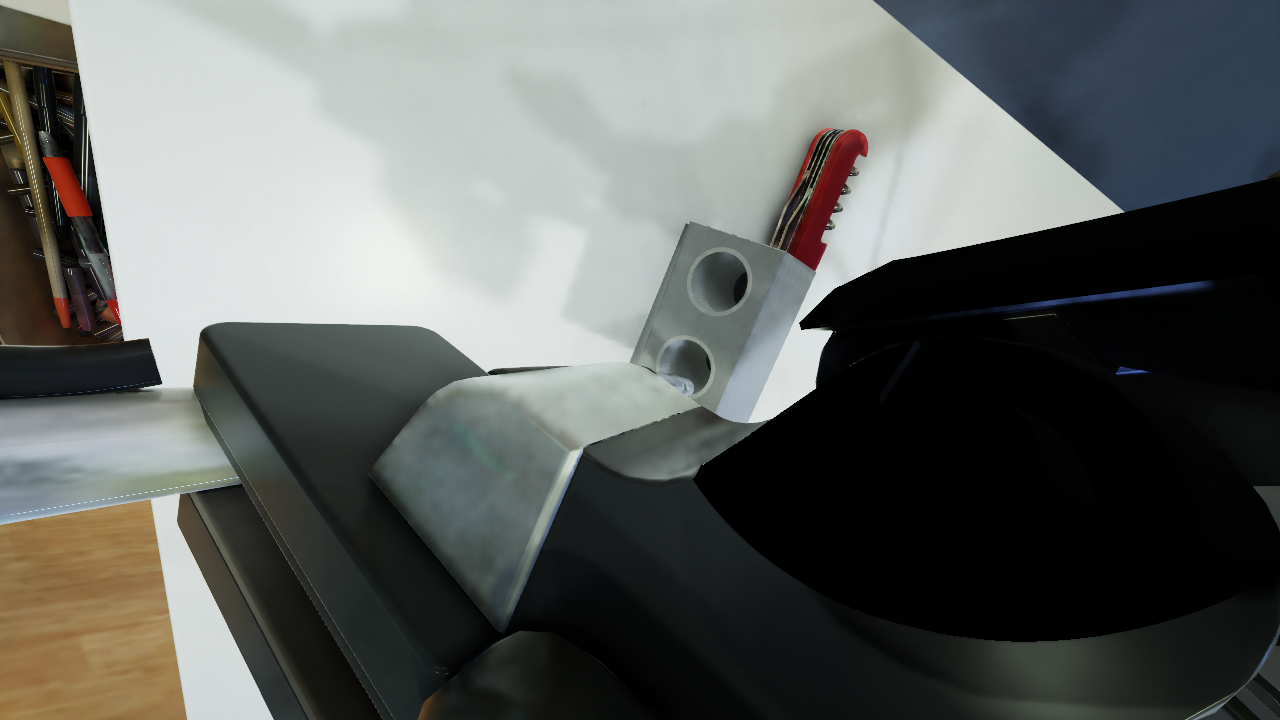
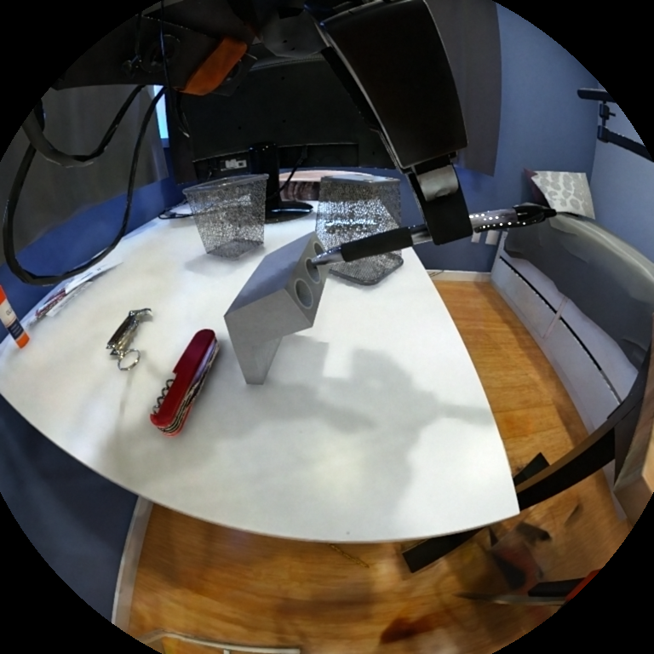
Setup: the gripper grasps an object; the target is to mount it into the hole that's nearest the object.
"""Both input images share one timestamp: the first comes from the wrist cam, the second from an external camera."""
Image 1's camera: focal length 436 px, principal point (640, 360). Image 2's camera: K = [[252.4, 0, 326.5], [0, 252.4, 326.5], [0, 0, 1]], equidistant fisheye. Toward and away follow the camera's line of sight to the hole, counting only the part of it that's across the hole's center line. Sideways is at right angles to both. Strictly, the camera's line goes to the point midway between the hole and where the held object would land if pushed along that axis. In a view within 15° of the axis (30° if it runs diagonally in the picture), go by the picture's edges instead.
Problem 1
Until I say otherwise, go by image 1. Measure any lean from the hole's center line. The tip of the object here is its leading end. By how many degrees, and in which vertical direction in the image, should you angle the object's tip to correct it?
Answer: 5° up

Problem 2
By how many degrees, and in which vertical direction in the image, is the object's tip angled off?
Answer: 5° down

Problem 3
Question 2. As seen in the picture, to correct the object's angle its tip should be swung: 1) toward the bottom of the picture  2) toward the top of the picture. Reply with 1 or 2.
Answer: 2

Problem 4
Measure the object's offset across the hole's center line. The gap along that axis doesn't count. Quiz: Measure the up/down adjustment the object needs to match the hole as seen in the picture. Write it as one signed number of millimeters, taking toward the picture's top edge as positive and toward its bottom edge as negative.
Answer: +5 mm

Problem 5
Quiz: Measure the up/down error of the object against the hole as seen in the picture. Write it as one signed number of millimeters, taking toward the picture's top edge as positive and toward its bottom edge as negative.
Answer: -5 mm

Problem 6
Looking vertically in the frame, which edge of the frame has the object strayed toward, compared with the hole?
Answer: The bottom edge

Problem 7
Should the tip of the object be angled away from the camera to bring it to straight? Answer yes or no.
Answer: yes

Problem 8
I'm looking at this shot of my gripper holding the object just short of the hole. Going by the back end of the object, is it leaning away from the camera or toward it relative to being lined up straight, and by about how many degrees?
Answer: Away from the camera, 5°
